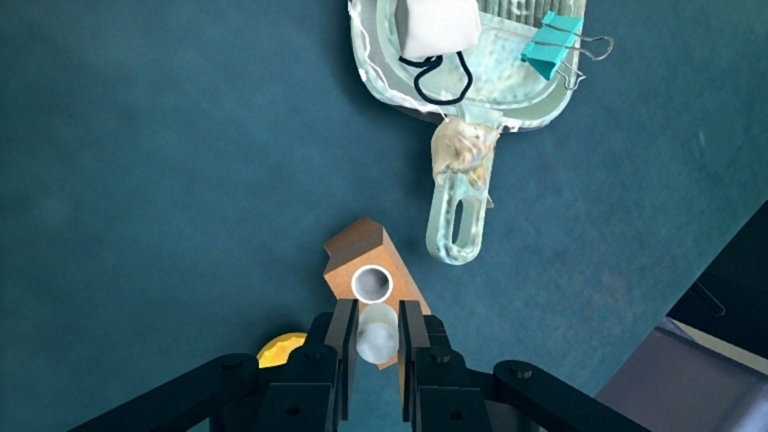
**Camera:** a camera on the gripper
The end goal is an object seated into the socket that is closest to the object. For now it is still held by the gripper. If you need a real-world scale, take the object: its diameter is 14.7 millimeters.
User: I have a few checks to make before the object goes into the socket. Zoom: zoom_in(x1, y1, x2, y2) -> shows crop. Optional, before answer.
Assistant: zoom_in(310, 250, 450, 390)
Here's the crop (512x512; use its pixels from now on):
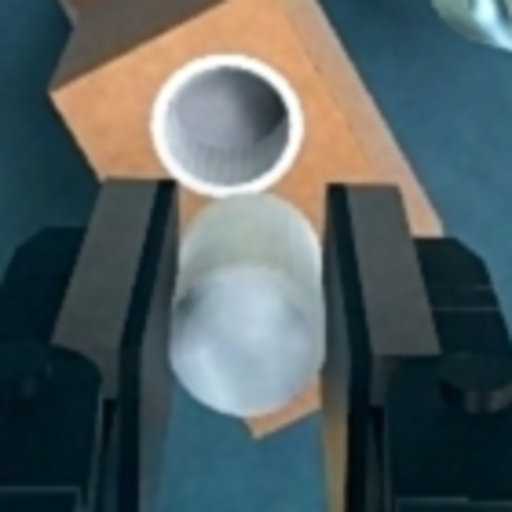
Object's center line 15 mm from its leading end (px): [247, 316]
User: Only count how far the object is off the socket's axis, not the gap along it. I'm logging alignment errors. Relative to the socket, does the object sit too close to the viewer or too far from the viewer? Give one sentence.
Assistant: It sits too far from the viewer.
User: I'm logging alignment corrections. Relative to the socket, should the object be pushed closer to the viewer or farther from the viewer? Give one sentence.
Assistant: It should be pushed closer to the viewer.
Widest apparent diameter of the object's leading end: 143 px
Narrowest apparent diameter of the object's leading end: 135 px
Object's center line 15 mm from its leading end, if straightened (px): [246, 324]
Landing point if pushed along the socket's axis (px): [253, 140]
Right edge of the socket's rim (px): [290, 130]
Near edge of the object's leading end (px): [253, 187]
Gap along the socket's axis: 33.1 mm
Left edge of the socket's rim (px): [163, 123]
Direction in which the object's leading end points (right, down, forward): [0.00, -0.15, 0.99]
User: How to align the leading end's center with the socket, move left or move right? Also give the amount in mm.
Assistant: 3.4 mm left
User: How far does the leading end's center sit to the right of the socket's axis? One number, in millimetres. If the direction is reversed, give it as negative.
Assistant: 3.4
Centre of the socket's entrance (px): [227, 126]
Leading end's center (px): [249, 255]
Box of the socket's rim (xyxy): [164, 66, 289, 185]
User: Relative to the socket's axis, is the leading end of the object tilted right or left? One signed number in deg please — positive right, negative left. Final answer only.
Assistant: 0
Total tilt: 3 deg
